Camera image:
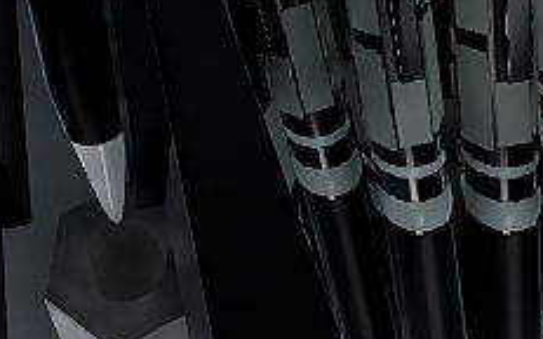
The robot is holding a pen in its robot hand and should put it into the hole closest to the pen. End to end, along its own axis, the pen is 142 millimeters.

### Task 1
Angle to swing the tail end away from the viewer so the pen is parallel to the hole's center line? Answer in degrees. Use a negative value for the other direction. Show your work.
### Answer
If it were straight, the pen would be seen about 31° from end-on
It's seen about 51° from end-on
Its tail end leans 51 - 31 = 20° away from the viewer, so its leading end points toward the viewer
Answer: -20
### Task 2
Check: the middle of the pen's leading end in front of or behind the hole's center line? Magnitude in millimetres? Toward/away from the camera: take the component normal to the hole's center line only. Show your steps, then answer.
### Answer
Leading end at (116, 219), hole at (124, 257)
Gap along the axis ≈ 1.9 mm
Pushed straight in, it lands at (118, 226)
Its miss has a component of 31.5 px away from the viewer
Scale that way ≈ 6.87 px/mm
Offset = 31.5 / 6.87 = 4.6 mm
Answer: Behind, 4.6 mm
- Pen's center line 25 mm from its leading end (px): (82, 61)
